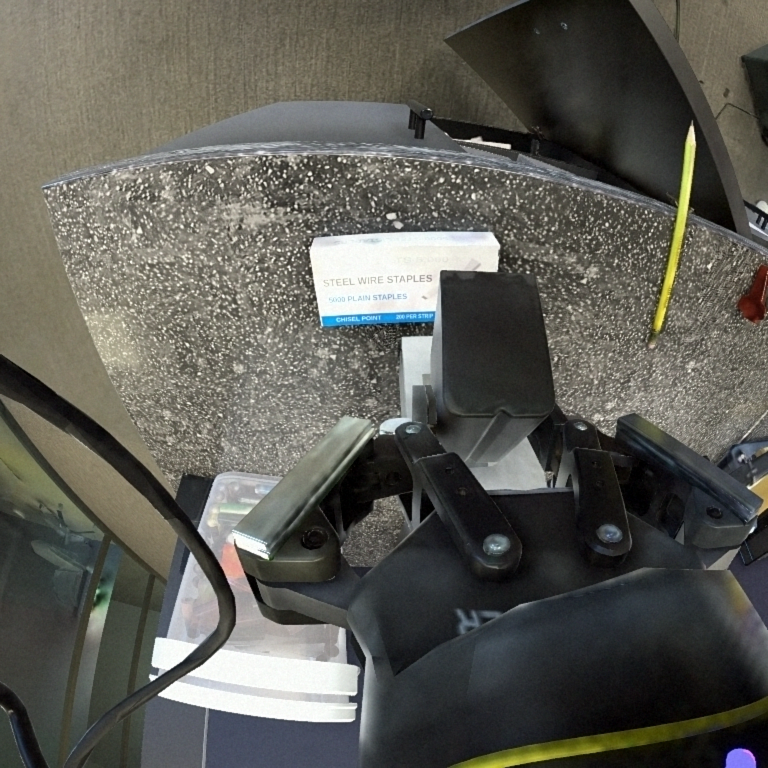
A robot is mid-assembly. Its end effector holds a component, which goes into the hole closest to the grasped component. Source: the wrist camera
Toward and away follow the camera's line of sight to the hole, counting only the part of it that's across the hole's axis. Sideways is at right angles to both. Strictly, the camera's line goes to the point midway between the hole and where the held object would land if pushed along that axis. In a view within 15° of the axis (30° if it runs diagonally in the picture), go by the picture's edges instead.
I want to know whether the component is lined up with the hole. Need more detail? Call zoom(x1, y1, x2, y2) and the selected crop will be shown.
zoom(320, 260, 620, 560)
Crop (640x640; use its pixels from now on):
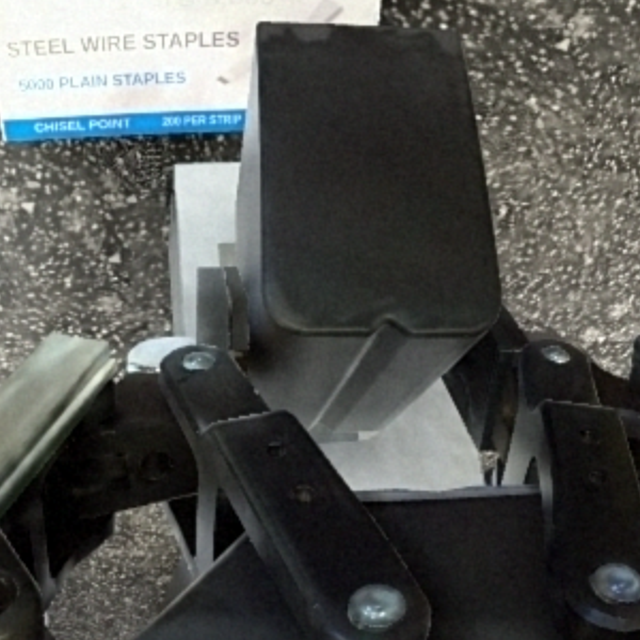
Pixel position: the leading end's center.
[315, 313]
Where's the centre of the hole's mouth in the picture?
[299, 336]
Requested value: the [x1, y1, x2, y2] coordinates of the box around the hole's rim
[217, 238, 389, 448]
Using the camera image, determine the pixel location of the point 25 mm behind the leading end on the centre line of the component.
[333, 273]
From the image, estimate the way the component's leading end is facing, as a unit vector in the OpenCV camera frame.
[0.05, 0.39, 0.92]
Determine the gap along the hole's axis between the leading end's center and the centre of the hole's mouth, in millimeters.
19.5
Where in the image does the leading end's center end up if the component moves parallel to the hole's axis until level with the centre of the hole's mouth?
[304, 348]
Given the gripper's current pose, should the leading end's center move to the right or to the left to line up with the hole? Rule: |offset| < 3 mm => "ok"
ok
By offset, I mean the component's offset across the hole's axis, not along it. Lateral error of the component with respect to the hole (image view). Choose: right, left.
Right
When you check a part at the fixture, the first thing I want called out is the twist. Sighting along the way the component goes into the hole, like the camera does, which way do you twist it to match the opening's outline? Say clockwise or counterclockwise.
counterclockwise
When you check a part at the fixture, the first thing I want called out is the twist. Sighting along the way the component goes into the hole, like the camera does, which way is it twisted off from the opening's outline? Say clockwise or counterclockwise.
clockwise
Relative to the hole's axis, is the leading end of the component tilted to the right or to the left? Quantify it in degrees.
3 degrees left
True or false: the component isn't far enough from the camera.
True
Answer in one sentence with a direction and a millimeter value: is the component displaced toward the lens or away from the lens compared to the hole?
It is displaced 3.0 mm toward the lens.
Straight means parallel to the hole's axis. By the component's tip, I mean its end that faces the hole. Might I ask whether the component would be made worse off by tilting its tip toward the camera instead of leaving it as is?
No
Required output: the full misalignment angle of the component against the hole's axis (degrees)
8
